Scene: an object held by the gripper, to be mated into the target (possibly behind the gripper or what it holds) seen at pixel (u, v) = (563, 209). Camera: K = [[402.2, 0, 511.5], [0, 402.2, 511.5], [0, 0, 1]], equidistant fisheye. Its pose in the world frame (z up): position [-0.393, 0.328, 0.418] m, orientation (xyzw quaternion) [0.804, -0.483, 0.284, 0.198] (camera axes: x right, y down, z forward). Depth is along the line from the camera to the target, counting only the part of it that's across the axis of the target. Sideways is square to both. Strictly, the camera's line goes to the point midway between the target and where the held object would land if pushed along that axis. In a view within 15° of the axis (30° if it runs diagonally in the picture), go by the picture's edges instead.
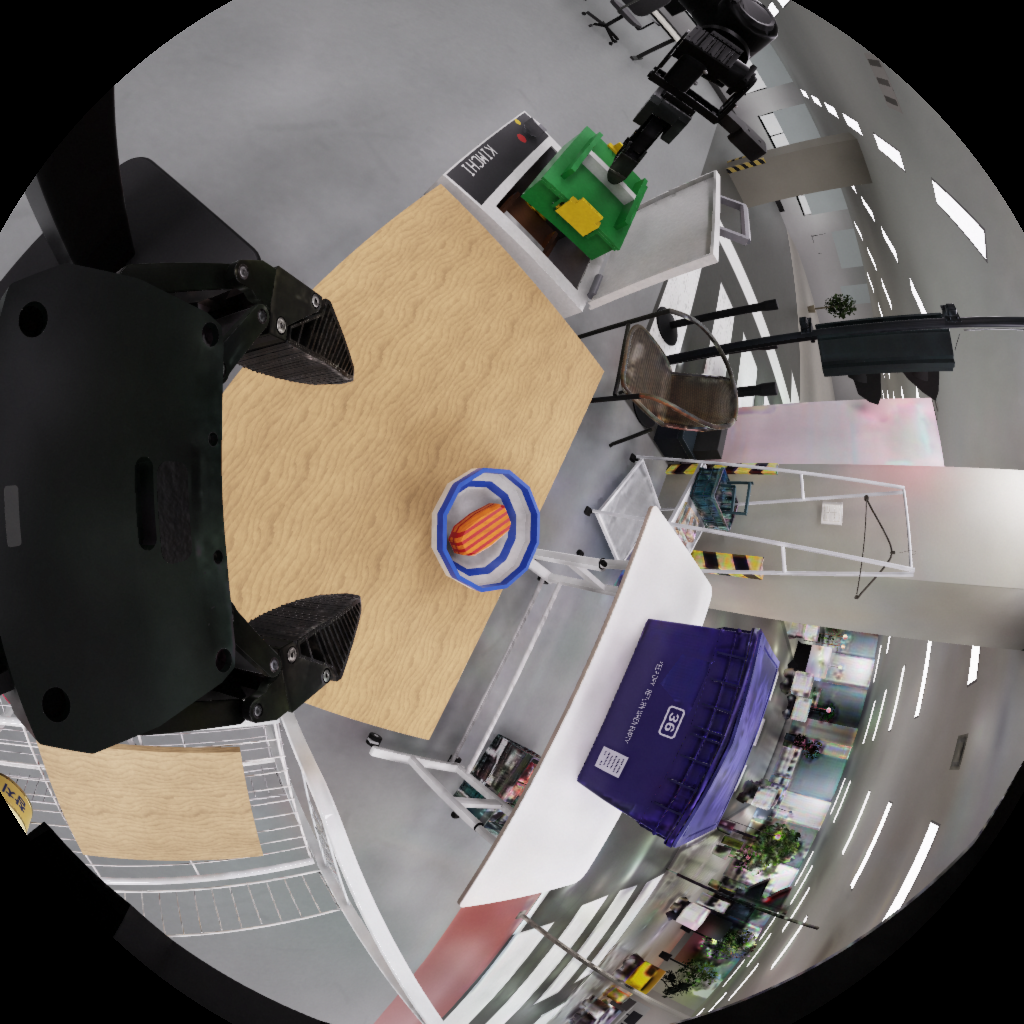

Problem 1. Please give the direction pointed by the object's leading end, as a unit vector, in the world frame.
[0.10, -0.10, -0.99]

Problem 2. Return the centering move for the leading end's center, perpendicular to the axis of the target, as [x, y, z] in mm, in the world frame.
[-22.2, -0.8, 0.0]

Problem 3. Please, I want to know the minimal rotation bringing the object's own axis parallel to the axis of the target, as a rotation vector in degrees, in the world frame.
[6, 5, 0]

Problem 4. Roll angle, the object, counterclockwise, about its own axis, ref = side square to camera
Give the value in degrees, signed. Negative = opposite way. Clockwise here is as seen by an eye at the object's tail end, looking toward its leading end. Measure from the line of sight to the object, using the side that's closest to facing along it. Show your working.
Across its leading end, its midline runs from (543, 168) to (607, 227)
Square to the camera, that would run from (548, 164) to (604, 232)
So it's rolled about 13° counterclockwise
Answer: +13

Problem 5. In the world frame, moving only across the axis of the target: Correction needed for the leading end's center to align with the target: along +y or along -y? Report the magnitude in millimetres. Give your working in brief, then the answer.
Move down in the image ≈ 5.7 mm, along [-0.22, -0.98, 0.00]
Move farther from the camera ≈ -21.5 mm, along [0.98, -0.22, 0.00]
y: 5.7 × -0.98 + -21.5 × -0.22 = -0.9 mm
Answer: 0.9 mm -y

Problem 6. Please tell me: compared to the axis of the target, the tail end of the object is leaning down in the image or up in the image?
up

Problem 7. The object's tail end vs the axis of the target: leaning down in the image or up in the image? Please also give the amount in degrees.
4° up

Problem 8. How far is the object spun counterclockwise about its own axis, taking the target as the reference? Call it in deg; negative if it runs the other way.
+1

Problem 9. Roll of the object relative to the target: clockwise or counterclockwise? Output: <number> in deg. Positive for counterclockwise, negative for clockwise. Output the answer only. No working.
+1

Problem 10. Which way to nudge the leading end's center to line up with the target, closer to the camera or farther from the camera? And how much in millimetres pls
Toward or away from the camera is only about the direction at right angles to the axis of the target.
Can't tell exactly from this view: probably between 28.0 mm closer and 14.0 mm closer. A closer look or another angle would help.

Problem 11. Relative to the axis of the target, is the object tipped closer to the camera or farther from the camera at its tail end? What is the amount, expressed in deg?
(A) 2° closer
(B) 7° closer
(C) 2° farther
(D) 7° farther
B

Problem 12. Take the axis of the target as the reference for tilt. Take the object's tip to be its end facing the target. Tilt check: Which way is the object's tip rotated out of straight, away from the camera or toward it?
The tip is rotated 7° away from the camera.

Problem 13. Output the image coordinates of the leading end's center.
(577, 197)

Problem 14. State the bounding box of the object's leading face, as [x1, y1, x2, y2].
[520, 145, 621, 260]

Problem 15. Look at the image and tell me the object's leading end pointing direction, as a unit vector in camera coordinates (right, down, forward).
[-0.54, -0.08, 0.84]

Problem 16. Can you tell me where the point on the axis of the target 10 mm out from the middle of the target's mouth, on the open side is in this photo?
(568, 206)

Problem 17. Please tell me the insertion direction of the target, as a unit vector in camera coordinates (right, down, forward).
[-0.65, -0.04, 0.76]

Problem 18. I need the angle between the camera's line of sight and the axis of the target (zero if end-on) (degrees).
60

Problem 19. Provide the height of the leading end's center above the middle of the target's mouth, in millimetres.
21.4

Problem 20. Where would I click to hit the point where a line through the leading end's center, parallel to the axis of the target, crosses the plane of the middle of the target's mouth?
(567, 203)
